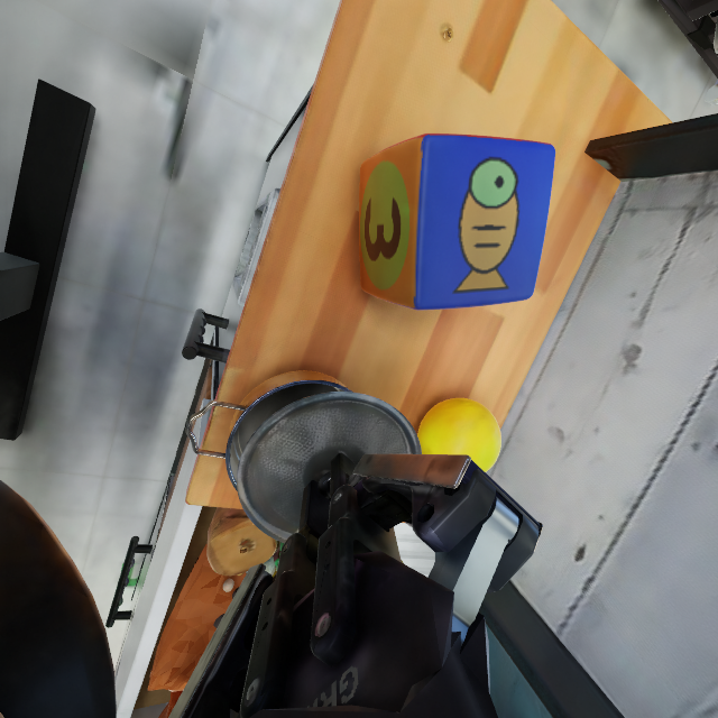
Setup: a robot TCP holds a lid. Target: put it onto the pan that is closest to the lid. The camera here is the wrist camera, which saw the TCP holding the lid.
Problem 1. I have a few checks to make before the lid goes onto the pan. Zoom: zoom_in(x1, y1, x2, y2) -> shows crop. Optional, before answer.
zoom_in(190, 240, 540, 590)
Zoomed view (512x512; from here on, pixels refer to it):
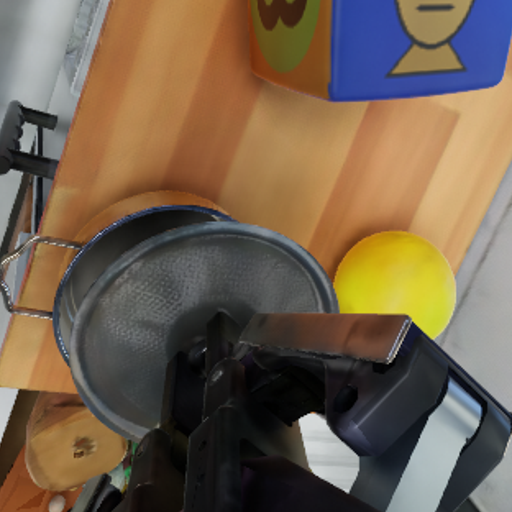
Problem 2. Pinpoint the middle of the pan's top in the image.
[170, 308]
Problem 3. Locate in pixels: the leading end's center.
[210, 342]
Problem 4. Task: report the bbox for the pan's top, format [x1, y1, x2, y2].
[51, 204, 271, 402]
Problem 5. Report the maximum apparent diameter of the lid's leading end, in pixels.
273 px
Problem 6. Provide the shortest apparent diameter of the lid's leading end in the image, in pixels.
220 px
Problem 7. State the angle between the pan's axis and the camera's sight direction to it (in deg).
34 degrees
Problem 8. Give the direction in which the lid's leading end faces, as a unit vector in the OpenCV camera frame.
[-0.21, -0.34, 0.92]
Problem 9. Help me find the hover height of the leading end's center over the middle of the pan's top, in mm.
46.4 mm
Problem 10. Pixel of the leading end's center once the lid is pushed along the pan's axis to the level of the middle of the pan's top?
[181, 280]
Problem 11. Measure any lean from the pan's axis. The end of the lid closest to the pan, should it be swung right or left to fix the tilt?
It should be swung left.
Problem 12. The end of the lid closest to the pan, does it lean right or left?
It leans right.
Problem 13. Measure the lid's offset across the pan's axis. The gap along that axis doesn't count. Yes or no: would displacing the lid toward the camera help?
No
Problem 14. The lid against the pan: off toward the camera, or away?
toward the camera
